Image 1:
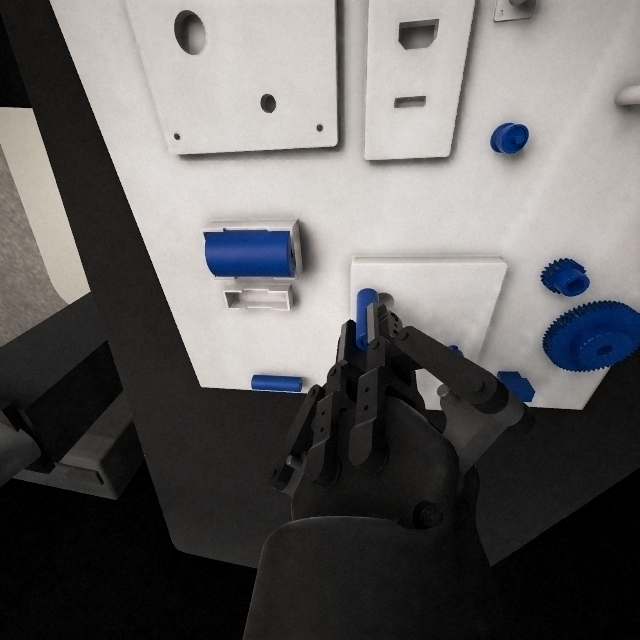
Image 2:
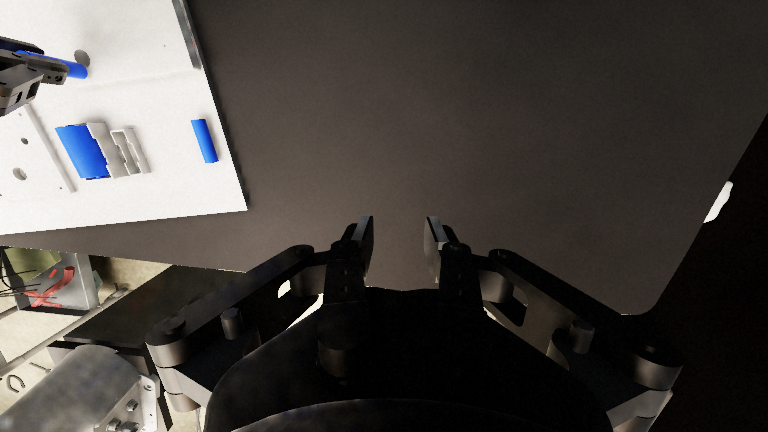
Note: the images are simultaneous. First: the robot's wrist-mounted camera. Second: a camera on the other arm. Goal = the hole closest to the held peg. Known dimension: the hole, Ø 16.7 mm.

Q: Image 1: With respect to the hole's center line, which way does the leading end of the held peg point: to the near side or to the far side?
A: near side
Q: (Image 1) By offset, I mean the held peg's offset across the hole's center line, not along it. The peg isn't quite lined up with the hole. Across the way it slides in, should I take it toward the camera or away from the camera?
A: away
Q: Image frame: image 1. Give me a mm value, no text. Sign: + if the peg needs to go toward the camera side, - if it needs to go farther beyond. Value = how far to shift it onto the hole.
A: -7
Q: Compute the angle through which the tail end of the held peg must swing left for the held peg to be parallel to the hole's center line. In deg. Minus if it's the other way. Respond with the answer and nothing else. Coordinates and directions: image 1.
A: 0
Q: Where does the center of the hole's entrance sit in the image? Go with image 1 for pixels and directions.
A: (383, 302)
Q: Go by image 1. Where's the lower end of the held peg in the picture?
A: (367, 296)
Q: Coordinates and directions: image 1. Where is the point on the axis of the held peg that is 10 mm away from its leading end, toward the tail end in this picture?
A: (367, 304)
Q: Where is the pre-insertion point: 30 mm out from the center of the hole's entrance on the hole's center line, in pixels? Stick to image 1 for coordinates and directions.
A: (385, 324)
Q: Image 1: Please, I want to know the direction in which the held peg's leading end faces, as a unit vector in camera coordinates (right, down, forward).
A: [0.10, -0.65, 0.75]
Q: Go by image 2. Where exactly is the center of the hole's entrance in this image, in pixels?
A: (82, 58)
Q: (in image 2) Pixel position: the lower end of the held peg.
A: (79, 71)
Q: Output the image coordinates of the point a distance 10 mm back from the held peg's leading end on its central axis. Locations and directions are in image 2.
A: (69, 69)
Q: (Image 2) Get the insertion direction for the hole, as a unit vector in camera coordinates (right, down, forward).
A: [0.04, -0.35, 0.94]
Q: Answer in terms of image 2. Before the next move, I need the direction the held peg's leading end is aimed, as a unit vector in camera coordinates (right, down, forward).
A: [-0.07, -0.32, 0.95]
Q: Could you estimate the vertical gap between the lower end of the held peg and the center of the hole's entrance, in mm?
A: 3 mm
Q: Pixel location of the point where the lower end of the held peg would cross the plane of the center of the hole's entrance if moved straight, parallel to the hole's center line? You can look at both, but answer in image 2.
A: (82, 71)
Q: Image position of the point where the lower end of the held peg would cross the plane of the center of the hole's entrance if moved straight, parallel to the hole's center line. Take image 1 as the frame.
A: (367, 295)
